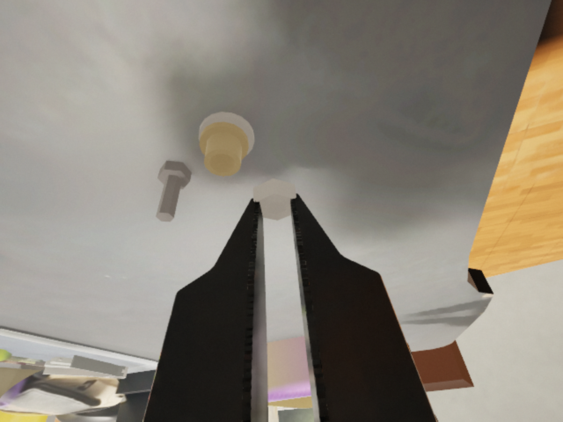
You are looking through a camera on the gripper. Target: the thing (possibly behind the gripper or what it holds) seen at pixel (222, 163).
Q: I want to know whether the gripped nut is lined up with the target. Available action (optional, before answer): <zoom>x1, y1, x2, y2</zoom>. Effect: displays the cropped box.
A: <zoom>160, 70, 350, 260</zoom>
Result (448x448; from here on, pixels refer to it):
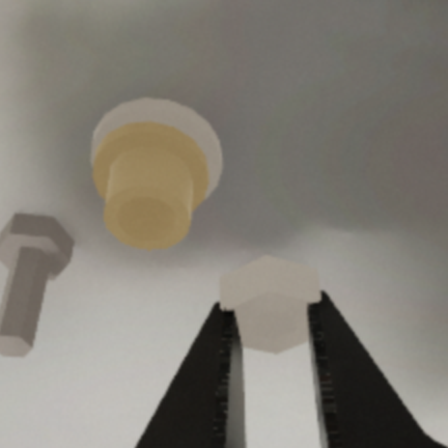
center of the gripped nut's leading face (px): (270, 289)
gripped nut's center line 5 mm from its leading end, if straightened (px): (272, 323)
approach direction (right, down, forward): [-0.06, -0.79, 0.61]
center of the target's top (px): (147, 219)
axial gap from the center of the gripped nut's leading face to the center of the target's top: 6 mm
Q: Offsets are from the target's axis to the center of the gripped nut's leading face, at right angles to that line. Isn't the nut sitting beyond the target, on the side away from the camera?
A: Yes
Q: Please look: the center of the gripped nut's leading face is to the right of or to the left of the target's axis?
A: right
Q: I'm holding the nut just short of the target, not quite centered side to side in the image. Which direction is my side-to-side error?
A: Rightward.
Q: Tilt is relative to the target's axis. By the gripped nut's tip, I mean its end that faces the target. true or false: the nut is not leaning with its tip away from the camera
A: true
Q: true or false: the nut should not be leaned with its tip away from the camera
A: false
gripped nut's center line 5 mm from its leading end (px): (273, 325)
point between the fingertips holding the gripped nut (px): (271, 298)
